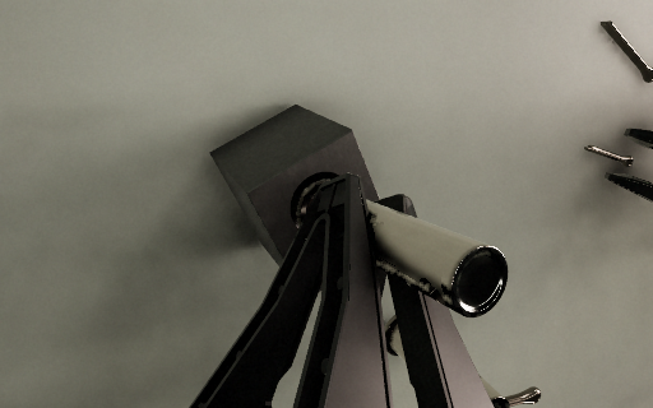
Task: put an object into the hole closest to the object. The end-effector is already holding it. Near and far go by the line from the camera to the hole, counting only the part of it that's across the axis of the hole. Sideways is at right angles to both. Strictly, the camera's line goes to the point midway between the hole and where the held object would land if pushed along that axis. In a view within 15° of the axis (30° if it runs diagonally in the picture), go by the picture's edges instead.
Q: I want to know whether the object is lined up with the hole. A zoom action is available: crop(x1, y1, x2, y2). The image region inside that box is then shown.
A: crop(210, 120, 460, 370)
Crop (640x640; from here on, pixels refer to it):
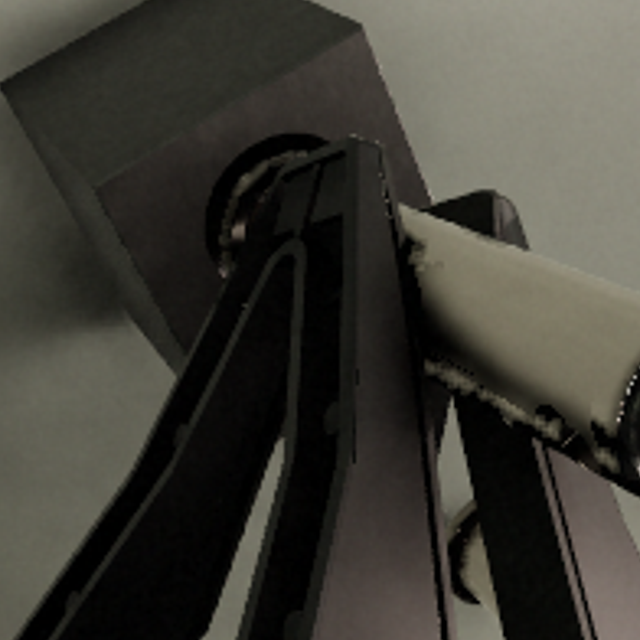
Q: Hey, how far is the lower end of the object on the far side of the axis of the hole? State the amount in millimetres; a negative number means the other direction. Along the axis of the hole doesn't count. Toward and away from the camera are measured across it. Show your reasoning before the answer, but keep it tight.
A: Leading end at (288, 228), hole at (285, 216)
Gap along the axis ≈ 8.1 mm
Pushed straight in, it lands at (260, 205)
Its miss has a component of 26.1 px to the near side
Scale that way ≈ 7.15 px/mm
Offset = 26.1 / 7.15 = 3.7 mm
Final answer: -3.7
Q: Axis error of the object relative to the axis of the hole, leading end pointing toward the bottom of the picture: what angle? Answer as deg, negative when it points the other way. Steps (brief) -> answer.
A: Leading end at (288, 228)
50 mm back along its center line: (570, 359)
If it were straight, that would be at (541, 435)
The difference has a component of 77.6 px toward the top of the picture
At about 12.33 px/mm, that's 77.6 / 12.33 = 6.3 mm
Its tail end leans asin(6.3 / 50) = 7° that way, so its leading end points toward the bottom of the picture
Final answer: 7
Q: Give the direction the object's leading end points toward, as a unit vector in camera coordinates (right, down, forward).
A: [-0.46, -0.20, 0.86]
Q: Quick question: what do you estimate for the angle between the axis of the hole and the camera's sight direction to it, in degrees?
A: 32
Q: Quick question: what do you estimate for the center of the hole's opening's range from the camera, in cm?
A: 15.8 cm
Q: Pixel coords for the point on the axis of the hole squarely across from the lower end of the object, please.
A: (313, 239)
